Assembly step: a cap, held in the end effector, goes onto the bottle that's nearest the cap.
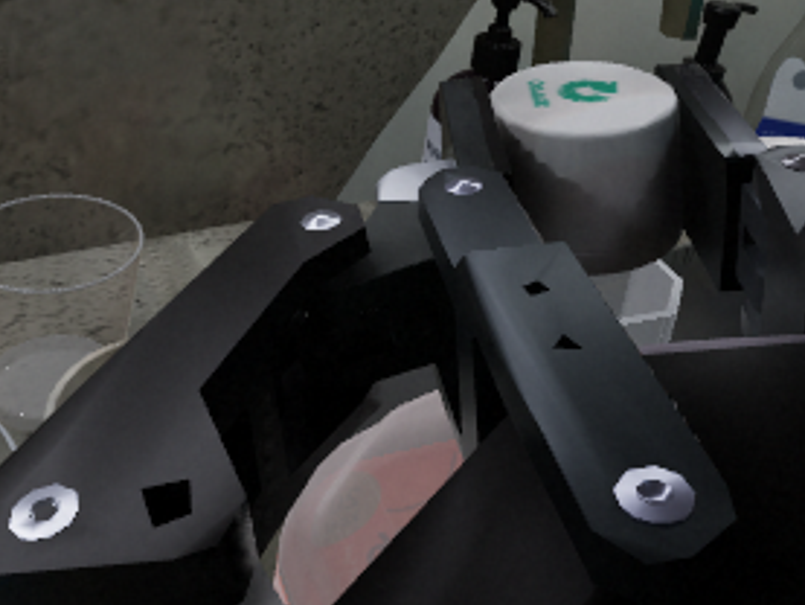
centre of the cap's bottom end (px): x=581, y=221
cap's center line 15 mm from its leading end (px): x=582, y=140
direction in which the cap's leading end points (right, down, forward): [0.06, 0.93, 0.36]
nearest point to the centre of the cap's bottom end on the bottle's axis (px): x=612, y=238
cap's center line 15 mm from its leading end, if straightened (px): x=600, y=141
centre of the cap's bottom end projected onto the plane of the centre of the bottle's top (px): x=574, y=255
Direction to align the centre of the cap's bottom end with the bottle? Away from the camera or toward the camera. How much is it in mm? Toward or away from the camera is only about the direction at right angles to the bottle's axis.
3.1 mm toward
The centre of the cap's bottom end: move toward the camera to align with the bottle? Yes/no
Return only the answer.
yes
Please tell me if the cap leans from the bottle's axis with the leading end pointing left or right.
right
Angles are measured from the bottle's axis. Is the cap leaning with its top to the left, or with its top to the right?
Top to the left
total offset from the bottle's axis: 6.2 mm
